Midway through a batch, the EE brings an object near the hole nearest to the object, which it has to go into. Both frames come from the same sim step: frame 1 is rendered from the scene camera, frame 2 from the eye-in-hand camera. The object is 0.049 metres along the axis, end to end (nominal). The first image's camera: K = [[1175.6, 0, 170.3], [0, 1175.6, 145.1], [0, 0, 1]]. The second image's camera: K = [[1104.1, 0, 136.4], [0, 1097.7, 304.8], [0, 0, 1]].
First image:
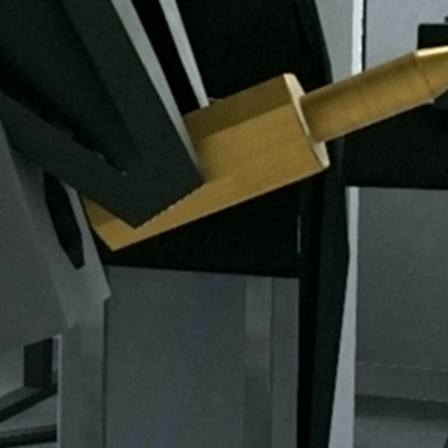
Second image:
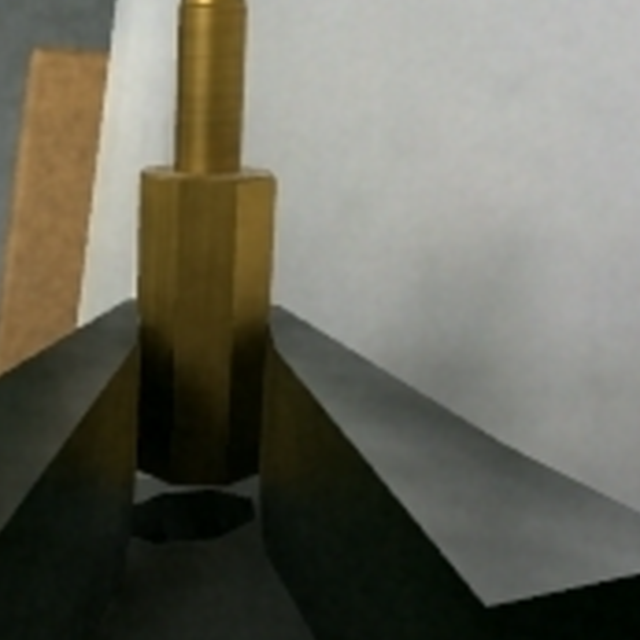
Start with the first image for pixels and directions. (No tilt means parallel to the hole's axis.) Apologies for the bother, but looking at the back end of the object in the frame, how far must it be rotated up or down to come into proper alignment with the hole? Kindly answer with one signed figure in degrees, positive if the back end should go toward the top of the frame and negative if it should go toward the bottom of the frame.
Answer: -3°

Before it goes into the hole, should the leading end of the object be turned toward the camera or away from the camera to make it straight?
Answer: toward

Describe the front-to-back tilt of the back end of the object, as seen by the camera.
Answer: Leaning toward the camera

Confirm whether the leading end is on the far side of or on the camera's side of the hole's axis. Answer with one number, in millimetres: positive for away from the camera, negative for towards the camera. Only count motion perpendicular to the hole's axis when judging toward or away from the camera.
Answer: -1.6

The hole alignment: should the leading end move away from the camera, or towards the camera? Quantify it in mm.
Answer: away, 1.6 mm
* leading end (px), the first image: [99, 203]
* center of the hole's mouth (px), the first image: [64, 218]
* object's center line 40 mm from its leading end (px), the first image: [405, 82]
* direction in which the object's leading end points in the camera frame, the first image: [-0.90, 0.36, 0.26]
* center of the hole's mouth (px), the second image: [186, 514]
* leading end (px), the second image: [197, 463]
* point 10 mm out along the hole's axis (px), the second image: [175, 415]
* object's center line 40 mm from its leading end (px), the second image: [212, 33]
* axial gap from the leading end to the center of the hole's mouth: 5.2 mm
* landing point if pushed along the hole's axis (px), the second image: [203, 514]
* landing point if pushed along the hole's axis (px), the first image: [60, 216]

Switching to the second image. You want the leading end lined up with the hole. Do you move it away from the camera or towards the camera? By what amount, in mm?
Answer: away, 0.5 mm

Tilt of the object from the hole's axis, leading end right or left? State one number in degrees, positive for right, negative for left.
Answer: -8

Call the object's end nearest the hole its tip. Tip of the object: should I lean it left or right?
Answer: Right.
